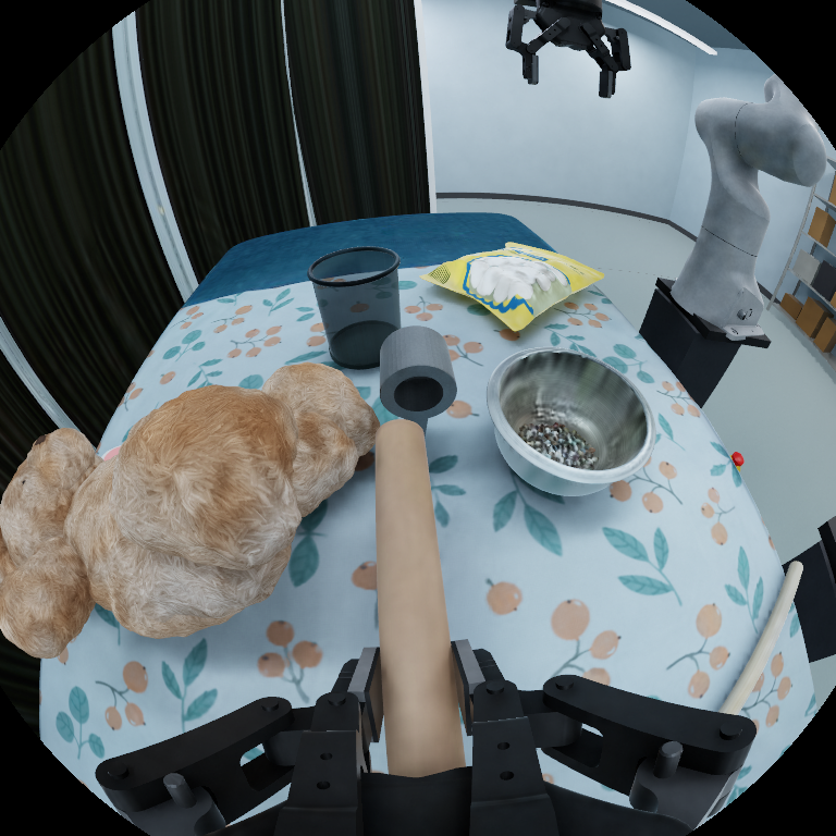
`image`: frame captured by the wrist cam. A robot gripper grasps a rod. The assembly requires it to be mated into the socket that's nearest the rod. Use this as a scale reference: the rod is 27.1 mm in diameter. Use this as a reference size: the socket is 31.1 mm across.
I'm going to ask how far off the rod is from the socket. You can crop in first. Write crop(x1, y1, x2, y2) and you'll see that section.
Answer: crop(270, 320, 580, 630)
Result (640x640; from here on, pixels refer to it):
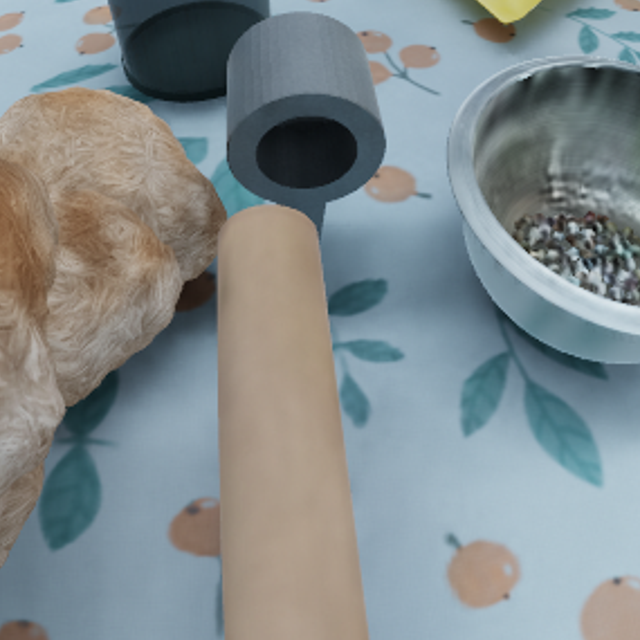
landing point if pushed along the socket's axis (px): x=263, y=152
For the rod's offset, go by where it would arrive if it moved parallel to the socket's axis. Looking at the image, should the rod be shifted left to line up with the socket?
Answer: No
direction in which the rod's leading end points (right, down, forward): [-0.08, -0.69, 0.72]
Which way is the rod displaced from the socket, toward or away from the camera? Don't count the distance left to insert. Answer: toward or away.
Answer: toward
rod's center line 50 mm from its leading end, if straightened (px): x=277, y=407
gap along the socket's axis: 33 mm
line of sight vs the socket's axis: 45 degrees
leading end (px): x=267, y=238
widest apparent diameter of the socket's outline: 102 px
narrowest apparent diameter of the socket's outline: 72 px
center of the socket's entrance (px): x=306, y=154
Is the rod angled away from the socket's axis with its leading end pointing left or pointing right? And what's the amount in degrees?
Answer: left, 1 degree
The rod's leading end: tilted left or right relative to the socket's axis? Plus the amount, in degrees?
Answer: left, 1 degree
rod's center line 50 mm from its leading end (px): x=278, y=399
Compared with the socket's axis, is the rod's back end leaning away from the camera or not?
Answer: no
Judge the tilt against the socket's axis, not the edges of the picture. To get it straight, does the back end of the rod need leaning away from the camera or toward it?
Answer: Away from the camera
